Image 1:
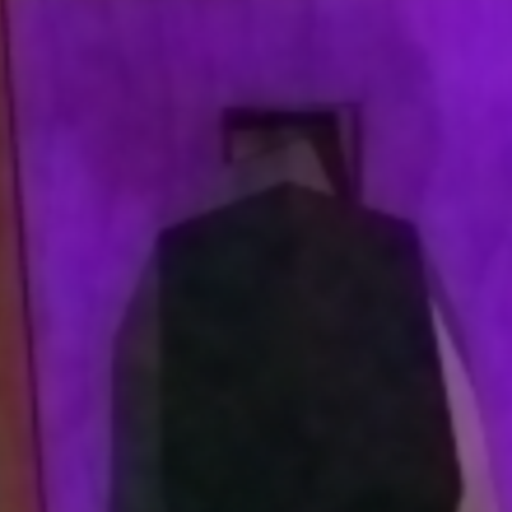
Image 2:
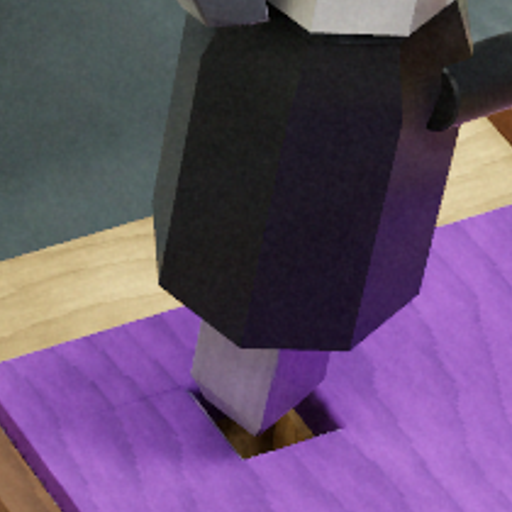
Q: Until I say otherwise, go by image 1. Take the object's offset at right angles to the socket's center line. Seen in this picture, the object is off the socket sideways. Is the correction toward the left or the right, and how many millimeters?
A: Toward the right, 1.7 mm

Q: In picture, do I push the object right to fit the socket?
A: Yes

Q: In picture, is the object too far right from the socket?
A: No

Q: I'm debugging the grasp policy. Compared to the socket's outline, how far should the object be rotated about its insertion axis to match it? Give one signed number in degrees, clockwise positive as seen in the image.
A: 22°

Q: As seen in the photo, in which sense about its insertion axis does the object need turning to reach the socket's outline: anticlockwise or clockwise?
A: clockwise

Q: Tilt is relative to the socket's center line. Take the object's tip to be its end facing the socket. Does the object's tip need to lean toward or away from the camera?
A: It needs to lean away from the camera.

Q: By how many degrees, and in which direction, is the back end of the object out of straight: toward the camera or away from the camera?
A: 11°, away from the camera

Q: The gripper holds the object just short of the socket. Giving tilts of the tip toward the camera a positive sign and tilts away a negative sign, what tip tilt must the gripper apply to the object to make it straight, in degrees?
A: -11°
